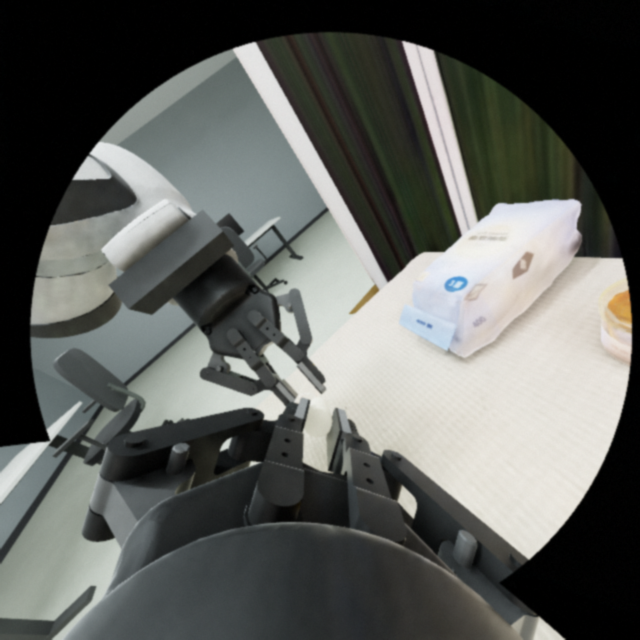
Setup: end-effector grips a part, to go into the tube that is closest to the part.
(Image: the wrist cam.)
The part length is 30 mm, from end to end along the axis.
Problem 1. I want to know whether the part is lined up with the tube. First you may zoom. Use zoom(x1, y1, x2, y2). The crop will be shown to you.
zoom(260, 350, 360, 450)
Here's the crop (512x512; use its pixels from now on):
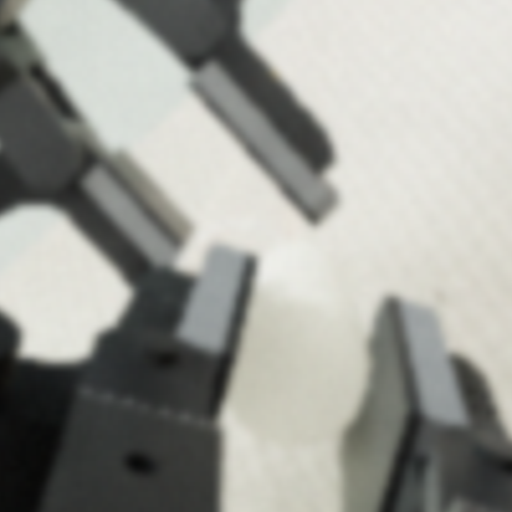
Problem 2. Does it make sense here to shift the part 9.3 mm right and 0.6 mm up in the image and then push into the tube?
Not yet. That move goes the wrong way. Tilt the part's tail end 6 deg up in the image, pivoting on its leading end. Move the part 9.3 mm left and 0.6 mm up in the image. Then guide it straight in.
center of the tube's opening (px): (238, 287)
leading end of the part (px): (299, 295)
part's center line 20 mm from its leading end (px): (296, 343)
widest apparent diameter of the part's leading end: 110 px
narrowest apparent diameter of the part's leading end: 108 px
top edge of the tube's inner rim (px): (238, 227)
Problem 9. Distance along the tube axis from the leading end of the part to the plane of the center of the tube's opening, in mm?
Hard to tell when looking along the axis: about 0 to 19 mm. A side view would help.
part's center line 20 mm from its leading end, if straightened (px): (298, 327)
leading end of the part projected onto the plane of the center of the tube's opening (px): (299, 291)
